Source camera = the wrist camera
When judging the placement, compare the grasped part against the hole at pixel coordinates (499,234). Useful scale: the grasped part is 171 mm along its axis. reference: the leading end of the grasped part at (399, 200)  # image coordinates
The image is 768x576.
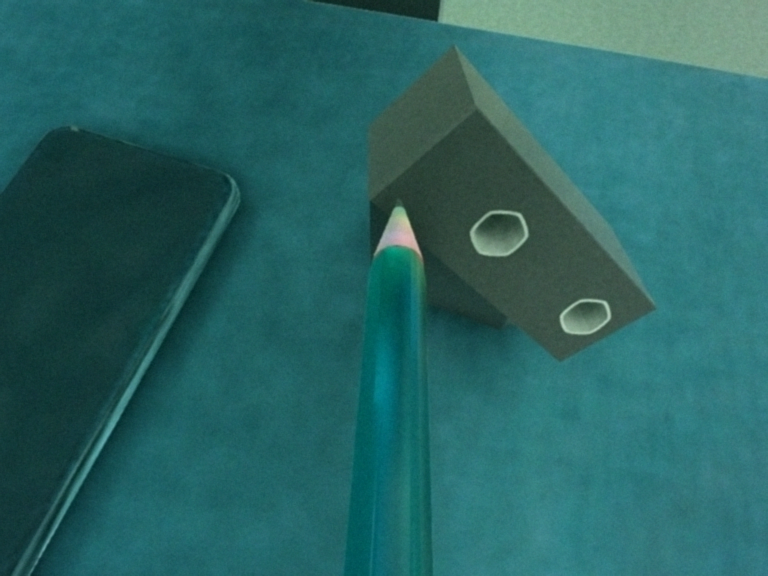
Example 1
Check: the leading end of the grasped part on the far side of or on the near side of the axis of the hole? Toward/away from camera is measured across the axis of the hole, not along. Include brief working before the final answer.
Leading end at (399, 200), hole at (499, 234)
Gap along the axis ≈ 7.8 mm
Pushed straight in, it lands at (397, 174)
Its miss has a component of 79.4 px to the near side
Scale that way ≈ 4.89 px/mm
Offset = 79.4 / 4.89 = 16.2 mm
So: near side

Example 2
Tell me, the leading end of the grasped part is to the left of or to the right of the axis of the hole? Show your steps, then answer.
Leading end at (399, 200), hole at (499, 234)
Gap along the axis ≈ 7.8 mm
Pushed straight in, it lands at (397, 174)
Its miss has a component of 88.0 px left
Scale that way ≈ 5.89 px/mm
Offset = 88.0 / 5.89 = 14.9 mm
So: left

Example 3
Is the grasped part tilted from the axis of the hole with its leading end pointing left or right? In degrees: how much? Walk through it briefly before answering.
Leading end at (399, 200)
30 mm back along its center line: (394, 348)
If it were straight, that would be at (409, 344)
The difference has a component of 15.7 px left
At about 8.77 px/mm, that's 15.7 / 8.77 = 1.8 mm
Its rear end leans asin(1.8 / 30) = 3° that way, so its leading end points right
So: right, 3 degrees

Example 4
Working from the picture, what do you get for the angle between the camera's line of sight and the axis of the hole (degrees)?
38 degrees

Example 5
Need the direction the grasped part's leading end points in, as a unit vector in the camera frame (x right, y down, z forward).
[0.04, -0.68, 0.74]
